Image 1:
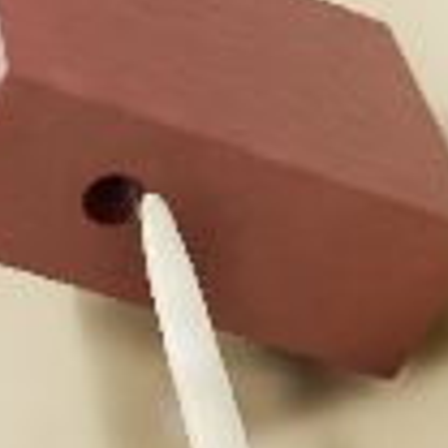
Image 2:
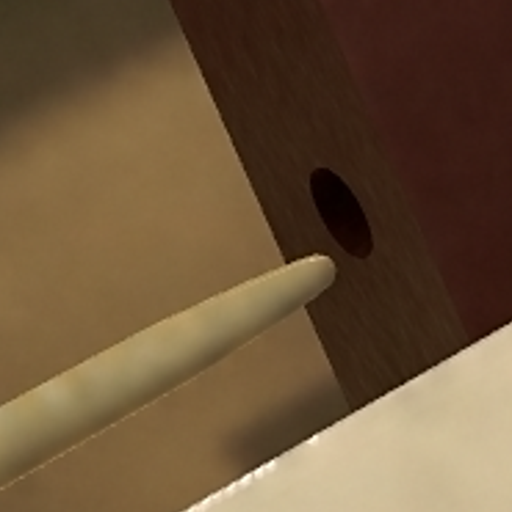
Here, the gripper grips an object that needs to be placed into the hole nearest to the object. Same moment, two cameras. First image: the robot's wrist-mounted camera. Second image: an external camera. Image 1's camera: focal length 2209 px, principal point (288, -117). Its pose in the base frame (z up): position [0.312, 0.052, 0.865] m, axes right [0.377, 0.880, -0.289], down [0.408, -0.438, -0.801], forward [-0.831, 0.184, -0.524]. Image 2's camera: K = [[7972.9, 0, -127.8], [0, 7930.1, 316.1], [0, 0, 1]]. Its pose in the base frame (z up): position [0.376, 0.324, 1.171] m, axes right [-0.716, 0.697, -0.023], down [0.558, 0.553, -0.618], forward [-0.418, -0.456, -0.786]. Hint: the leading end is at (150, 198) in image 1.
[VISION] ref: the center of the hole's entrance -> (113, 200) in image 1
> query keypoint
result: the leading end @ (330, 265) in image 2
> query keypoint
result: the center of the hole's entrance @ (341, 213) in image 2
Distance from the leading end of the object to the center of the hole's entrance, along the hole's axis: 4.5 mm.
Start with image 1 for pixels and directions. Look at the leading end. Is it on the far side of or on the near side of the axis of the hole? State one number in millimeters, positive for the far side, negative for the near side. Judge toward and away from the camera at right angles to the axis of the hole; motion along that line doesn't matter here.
-2.1
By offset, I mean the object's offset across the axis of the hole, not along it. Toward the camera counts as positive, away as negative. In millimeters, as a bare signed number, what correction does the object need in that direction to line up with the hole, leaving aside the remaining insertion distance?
-2.1
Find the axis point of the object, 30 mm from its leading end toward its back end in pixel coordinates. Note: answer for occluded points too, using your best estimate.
(195, 359)
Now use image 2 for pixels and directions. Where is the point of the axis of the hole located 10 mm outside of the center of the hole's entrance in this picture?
(236, 272)
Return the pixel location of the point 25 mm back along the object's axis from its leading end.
(62, 414)
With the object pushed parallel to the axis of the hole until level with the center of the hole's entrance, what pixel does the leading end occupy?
(377, 238)
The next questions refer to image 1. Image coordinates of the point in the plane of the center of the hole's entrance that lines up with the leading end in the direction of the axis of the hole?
(144, 177)
